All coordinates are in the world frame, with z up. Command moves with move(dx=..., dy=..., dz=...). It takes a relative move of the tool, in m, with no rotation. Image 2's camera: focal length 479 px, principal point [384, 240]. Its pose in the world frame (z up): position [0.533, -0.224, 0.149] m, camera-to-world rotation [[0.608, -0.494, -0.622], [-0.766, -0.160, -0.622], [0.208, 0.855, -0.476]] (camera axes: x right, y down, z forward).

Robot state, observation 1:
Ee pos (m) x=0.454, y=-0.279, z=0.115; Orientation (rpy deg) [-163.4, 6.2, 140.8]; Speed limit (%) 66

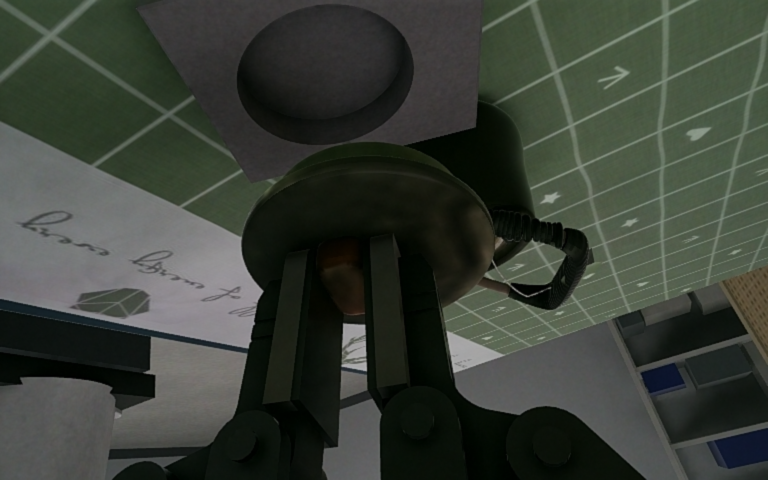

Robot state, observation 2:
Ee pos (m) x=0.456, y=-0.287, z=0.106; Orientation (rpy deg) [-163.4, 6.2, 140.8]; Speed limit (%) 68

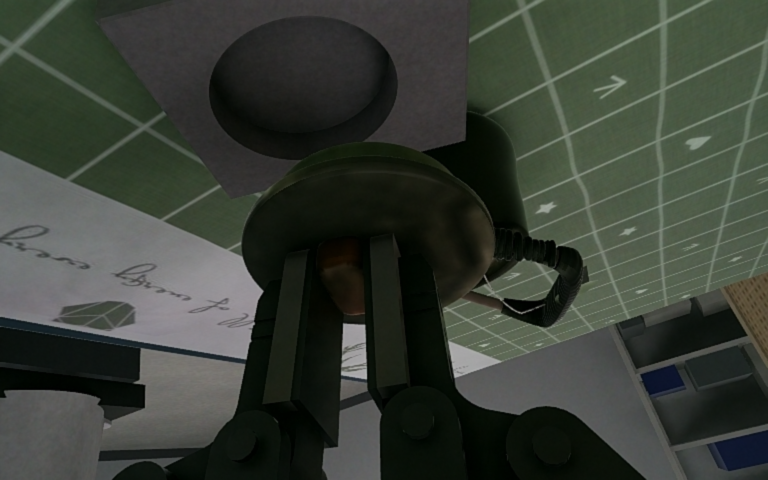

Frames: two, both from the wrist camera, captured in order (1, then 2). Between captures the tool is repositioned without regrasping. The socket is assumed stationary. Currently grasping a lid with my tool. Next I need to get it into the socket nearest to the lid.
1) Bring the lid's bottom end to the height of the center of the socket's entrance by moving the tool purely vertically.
move(dx=0.000, dy=0.000, dz=-0.055)
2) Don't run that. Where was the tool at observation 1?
x=0.454, y=-0.279, z=0.115
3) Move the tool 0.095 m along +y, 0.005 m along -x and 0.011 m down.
move(dx=-0.005, dy=0.095, dz=-0.011)
